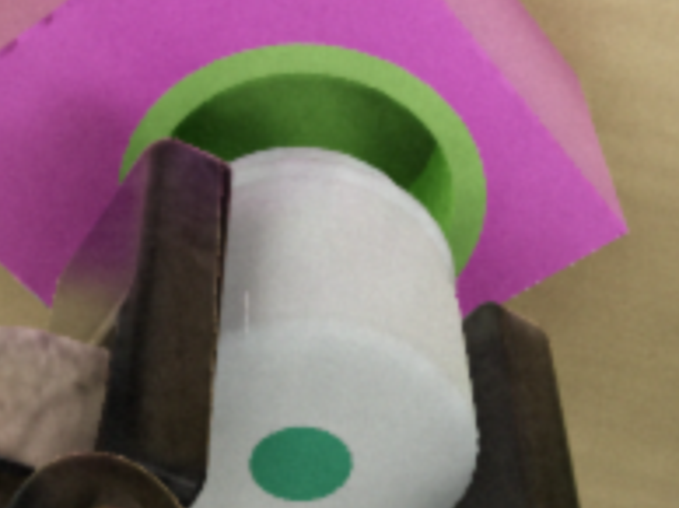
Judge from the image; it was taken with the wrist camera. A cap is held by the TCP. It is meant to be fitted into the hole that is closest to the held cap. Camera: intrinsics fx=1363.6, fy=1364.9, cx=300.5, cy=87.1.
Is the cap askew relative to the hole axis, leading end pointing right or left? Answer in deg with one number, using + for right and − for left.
-1
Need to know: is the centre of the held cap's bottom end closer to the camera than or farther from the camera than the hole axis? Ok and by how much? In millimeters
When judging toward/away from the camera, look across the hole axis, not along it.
farther, 2.3 mm
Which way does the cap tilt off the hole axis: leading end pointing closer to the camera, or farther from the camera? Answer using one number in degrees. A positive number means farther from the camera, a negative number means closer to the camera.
0
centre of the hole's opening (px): [301, 205]
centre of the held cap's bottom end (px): [296, 251]
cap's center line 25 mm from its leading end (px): [300, 432]
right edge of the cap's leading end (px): [422, 252]
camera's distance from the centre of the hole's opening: 14.1 cm
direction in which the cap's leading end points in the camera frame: [-0.02, -0.51, 0.86]
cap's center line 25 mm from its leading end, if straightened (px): [293, 430]
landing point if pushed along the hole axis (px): [297, 223]
